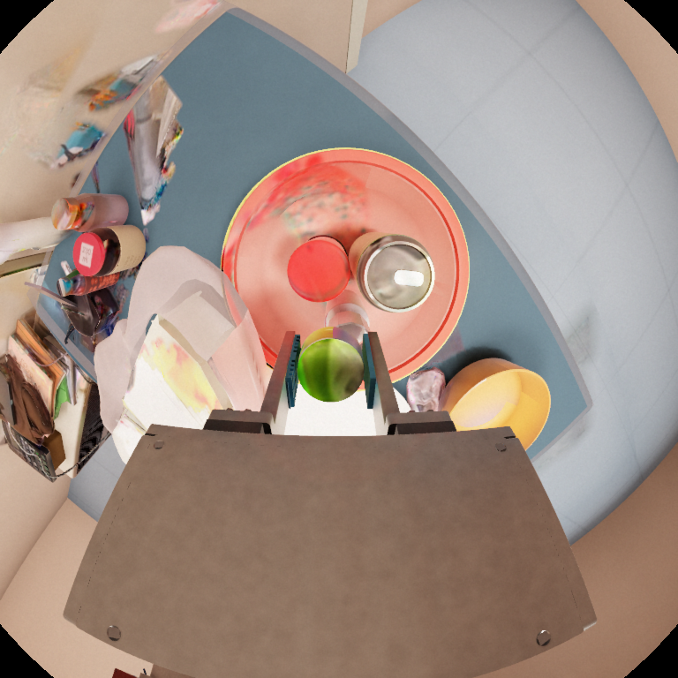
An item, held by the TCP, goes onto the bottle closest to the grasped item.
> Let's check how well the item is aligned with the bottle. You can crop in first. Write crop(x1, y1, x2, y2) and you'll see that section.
crop(240, 290, 400, 450)
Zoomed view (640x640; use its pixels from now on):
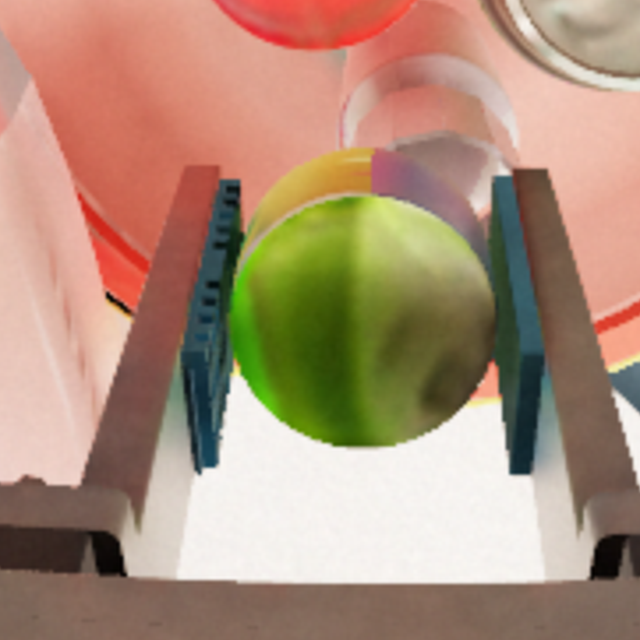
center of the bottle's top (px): [437, 221]
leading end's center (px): [365, 270]
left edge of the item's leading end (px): [240, 276]
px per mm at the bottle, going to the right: 5.6
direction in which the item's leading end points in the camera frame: [-0.02, -0.17, 0.99]
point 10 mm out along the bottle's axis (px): [440, 242]
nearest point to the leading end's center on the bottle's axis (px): [444, 270]
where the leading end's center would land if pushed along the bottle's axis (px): [366, 221]
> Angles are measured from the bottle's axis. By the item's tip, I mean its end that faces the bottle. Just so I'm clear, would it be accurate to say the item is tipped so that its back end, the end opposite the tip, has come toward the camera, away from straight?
Yes
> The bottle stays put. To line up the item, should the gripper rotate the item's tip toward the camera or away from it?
Rotate the tip 11° toward the camera.
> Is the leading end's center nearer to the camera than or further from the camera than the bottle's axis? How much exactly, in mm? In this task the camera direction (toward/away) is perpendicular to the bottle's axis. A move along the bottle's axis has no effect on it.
nearer, 0.8 mm
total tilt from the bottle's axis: 11°
